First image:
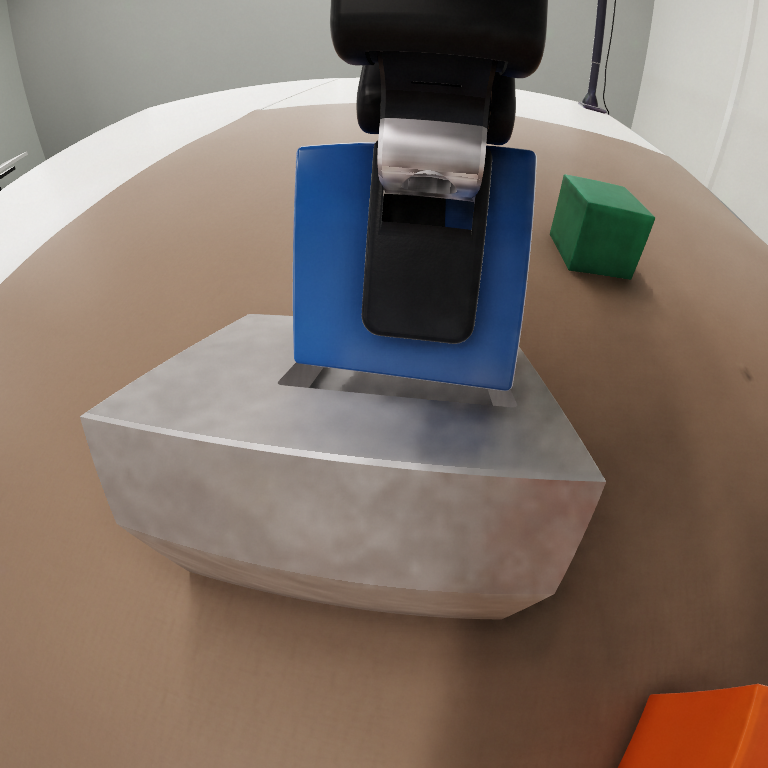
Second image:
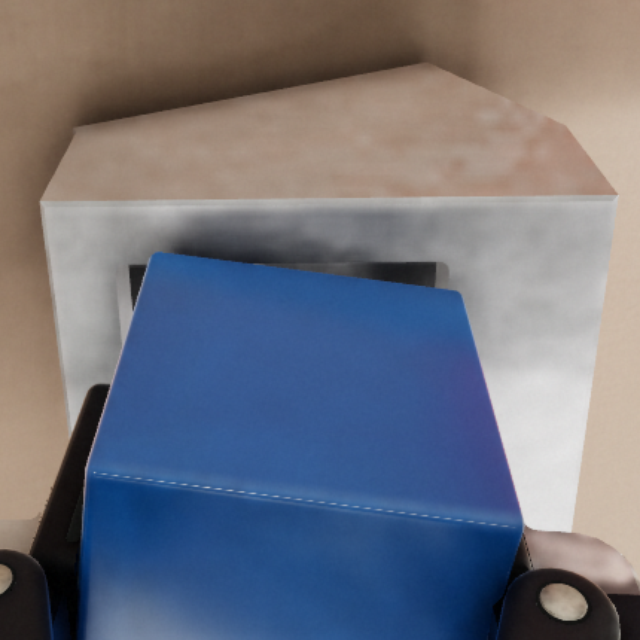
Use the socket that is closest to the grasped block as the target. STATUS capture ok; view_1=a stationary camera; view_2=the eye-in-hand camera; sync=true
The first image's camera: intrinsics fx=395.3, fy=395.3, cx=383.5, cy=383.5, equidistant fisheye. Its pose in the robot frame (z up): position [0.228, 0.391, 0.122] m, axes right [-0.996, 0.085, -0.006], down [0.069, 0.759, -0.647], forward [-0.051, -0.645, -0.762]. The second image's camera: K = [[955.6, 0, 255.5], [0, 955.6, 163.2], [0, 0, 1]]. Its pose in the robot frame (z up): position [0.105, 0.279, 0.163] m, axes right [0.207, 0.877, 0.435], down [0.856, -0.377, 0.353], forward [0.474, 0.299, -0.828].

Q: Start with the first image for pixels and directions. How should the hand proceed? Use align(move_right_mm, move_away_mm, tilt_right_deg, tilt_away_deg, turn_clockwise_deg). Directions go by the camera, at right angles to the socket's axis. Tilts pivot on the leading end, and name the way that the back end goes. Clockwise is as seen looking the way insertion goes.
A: align(-3.3, 0.7, 1, -2, -8)
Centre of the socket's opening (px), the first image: [403, 356]
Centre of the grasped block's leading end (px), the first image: [416, 348]
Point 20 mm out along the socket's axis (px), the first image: [408, 283]
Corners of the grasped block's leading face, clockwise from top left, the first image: [291, 364], [357, 322], [503, 339], [511, 394]
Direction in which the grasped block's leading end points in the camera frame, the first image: [-0.05, 0.93, 0.36]
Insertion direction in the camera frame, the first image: [-0.06, 0.92, 0.39]
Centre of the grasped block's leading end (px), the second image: [286, 394]
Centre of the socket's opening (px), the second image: [283, 400]
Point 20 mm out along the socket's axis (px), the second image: [283, 483]
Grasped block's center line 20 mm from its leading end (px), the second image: [283, 479]
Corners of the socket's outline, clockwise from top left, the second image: [114, 264], [449, 261], [433, 520], [138, 521]
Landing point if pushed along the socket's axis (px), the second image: [286, 384]
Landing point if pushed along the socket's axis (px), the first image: [415, 358]
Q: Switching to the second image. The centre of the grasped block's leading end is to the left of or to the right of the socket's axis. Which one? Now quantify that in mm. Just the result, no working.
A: 0.6 mm right
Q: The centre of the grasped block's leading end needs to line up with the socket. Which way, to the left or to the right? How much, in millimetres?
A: 0.6 mm left
